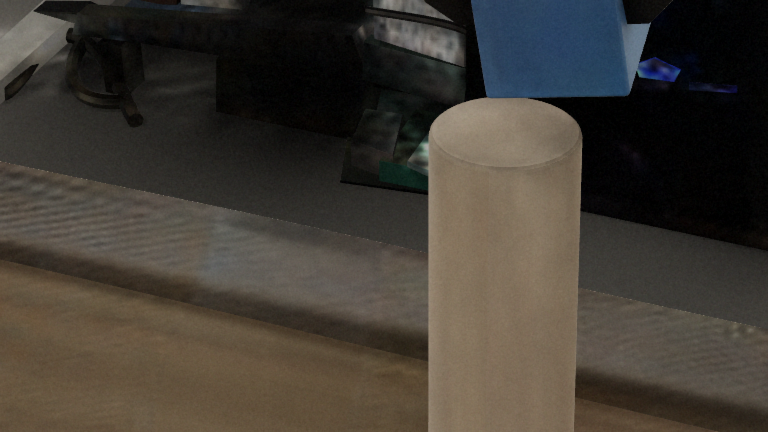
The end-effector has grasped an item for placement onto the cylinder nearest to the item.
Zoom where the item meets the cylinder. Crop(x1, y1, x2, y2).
crop(338, 0, 768, 430)
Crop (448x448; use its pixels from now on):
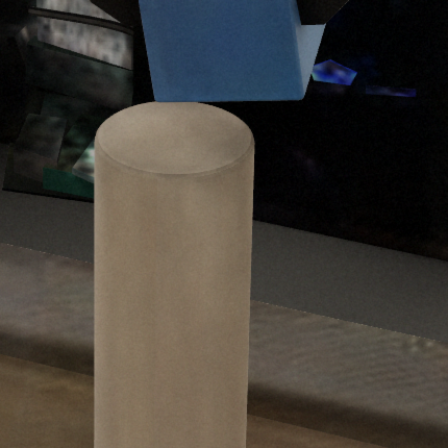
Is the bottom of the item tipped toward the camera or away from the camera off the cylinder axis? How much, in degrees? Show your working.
If it were straight, the item would be seen about 63° from end-on
It's seen about 60° from end-on
Its back end leans 63 - 60 = 3° toward the camera, so its bottom points away from the camera
Final answer: Away, 3 degrees
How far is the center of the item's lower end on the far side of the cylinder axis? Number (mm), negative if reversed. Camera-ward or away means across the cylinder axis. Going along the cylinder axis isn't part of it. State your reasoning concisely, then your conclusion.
Bottom at [242, 61], cylinder at [174, 135]
Gap along the axis ≈ 20.1 mm
Pushed straight on, it lands at [239, 159]
Its miss has a component of 22.1 px toward the camera
Scale that way ≈ 2.63 px/mm
Offset = 22.1 / 2.63 = 8.4 mm
Final answer: -8.4
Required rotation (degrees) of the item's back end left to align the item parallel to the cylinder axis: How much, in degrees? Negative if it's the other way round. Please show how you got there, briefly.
Bottom at [242, 61]
10 mm back along its center line: [235, 13]
If it were straight, that would be at [243, 11]
The difference has a component of 8.3 px left
At about 5.63 px/mm, that's 8.3 / 5.63 = 1.5 mm
Its back end leans asin(1.5 / 10) = 9° that way, so its bottom points right
Final answer: -9
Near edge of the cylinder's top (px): [173, 175]
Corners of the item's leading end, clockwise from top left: [183, 22], [328, 19], [304, 101], [153, 104]
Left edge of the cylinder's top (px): [94, 134]
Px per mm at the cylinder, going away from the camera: 2.6
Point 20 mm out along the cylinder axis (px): [175, 39]
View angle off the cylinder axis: 61 degrees
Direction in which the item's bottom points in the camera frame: [0.16, 0.83, 0.54]
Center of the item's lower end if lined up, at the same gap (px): [175, 38]
